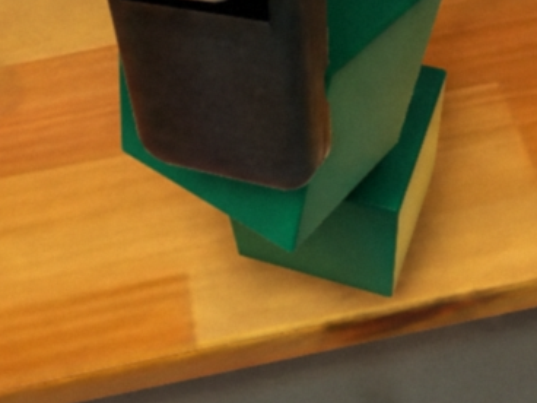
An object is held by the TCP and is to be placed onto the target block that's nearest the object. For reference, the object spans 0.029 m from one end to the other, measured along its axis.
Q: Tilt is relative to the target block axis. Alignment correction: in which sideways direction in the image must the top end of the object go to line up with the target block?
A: Left
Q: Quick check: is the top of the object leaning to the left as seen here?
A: No.
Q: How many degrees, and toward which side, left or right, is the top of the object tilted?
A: 12 degrees, right
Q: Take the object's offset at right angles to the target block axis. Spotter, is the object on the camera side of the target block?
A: Yes
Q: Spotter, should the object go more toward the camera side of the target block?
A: No
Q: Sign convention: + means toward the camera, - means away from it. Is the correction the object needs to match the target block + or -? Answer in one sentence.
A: The correction is -.
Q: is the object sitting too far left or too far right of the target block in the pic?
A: too far left
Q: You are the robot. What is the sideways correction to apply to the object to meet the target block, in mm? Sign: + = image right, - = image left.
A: +10.9 mm
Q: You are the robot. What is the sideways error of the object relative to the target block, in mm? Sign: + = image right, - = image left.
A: -10.9 mm
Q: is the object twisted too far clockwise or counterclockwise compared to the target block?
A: clockwise
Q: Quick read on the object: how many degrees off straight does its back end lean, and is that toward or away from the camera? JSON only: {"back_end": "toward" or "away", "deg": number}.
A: {"back_end": "away", "deg": 10}
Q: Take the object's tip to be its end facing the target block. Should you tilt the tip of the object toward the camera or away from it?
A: away
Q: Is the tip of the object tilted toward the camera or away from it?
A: toward
